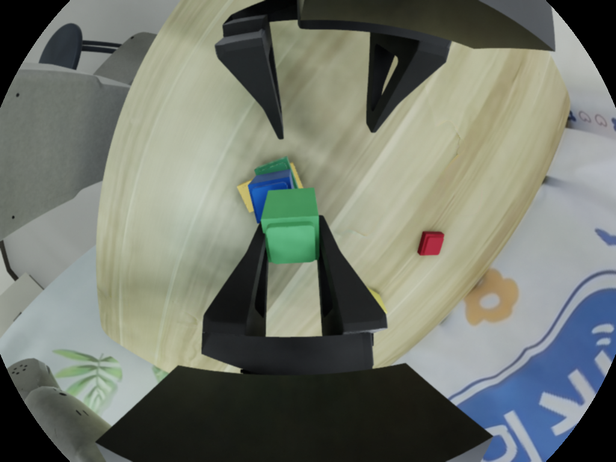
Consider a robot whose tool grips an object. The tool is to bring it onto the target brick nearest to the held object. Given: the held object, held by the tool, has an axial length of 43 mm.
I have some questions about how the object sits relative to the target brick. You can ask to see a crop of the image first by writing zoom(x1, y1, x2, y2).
zoom(240, 150, 360, 270)
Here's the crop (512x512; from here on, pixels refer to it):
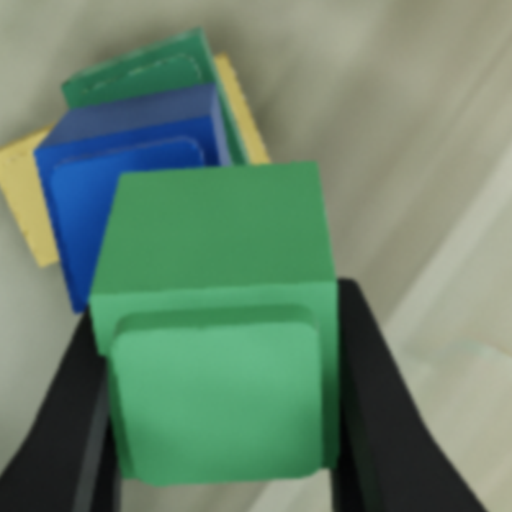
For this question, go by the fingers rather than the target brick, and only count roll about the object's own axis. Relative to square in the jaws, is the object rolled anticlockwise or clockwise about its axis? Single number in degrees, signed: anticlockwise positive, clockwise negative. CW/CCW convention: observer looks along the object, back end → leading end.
4
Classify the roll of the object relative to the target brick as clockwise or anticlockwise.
clockwise
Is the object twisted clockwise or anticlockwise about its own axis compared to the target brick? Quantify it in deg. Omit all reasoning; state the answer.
6° clockwise
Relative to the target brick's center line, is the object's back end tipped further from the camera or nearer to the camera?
further
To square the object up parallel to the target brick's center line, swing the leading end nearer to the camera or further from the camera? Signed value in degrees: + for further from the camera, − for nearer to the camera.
10
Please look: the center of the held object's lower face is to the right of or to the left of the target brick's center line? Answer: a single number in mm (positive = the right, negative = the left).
15.5
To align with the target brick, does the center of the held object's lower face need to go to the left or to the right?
left
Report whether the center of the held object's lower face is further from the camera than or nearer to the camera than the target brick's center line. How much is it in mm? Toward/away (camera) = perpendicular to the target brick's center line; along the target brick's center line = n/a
0.3 mm further
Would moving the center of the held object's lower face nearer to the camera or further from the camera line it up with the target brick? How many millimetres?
0.3 mm nearer
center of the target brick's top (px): (136, 226)
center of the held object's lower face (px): (225, 250)
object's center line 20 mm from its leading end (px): (223, 315)
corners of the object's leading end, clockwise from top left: (119, 171), (317, 159), (321, 323), (142, 333)
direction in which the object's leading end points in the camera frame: [-0.04, -0.57, 0.82]
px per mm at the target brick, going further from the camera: 5.5
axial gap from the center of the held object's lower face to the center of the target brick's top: 4.6 mm
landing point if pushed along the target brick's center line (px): (225, 241)
